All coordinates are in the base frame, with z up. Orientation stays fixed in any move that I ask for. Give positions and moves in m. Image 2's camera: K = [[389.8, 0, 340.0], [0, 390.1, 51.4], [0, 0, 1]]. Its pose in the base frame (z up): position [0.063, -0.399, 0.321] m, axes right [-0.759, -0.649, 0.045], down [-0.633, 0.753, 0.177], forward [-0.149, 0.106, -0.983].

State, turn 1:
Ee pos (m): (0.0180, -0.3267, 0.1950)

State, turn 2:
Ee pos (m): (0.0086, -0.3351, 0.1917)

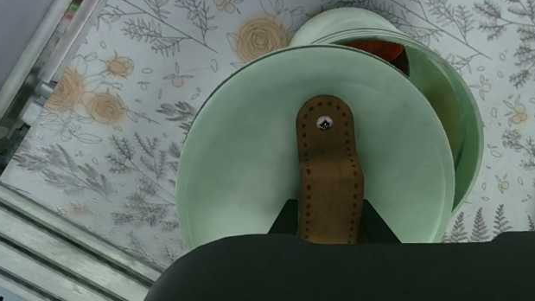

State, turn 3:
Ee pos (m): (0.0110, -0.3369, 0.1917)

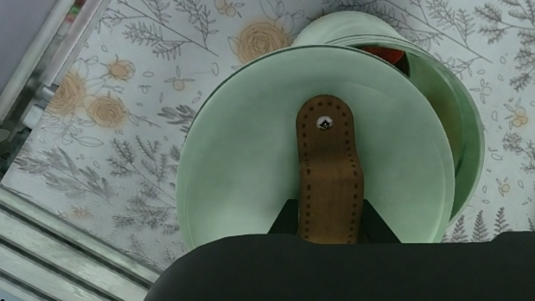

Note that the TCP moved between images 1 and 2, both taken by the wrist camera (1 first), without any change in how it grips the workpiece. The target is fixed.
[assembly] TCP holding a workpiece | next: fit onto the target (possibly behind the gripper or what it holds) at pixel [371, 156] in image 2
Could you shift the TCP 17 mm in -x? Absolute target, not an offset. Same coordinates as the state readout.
(-0.0060, -0.3369, 0.1917)
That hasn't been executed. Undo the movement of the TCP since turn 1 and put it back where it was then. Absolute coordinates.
(0.0180, -0.3267, 0.1950)
